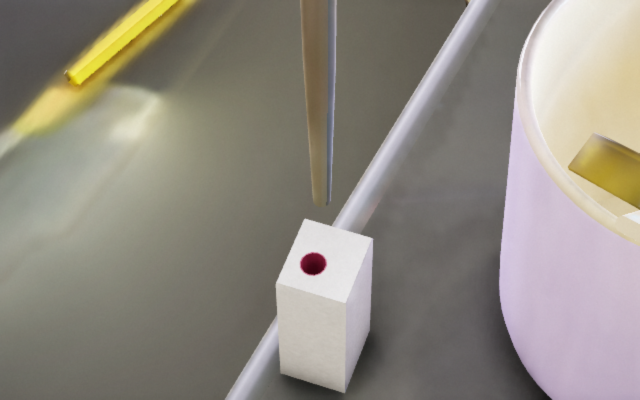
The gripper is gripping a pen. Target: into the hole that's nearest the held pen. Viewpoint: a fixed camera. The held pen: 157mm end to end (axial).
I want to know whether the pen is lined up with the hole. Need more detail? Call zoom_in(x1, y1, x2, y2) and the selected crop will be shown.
zoom_in(210, 110, 470, 370)
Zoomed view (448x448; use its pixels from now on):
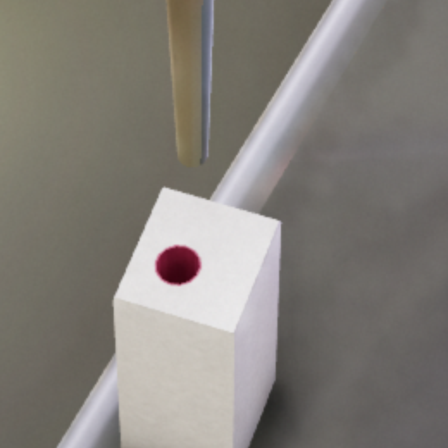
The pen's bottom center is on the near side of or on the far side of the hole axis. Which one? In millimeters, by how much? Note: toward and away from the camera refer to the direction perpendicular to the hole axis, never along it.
6.0 mm to the near side
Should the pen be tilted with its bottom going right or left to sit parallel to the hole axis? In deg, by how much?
0.3° left
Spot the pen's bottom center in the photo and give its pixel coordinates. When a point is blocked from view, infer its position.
(192, 159)
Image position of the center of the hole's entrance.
(178, 265)
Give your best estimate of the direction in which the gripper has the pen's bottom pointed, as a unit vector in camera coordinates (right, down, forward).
[0.01, 0.58, 0.81]
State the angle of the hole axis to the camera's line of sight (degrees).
33.2
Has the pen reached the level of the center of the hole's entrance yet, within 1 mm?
No
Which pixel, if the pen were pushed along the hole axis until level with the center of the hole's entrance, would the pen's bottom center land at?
(194, 302)
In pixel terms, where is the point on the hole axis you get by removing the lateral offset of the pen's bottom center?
(175, 120)
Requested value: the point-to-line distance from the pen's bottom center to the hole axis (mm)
6.4
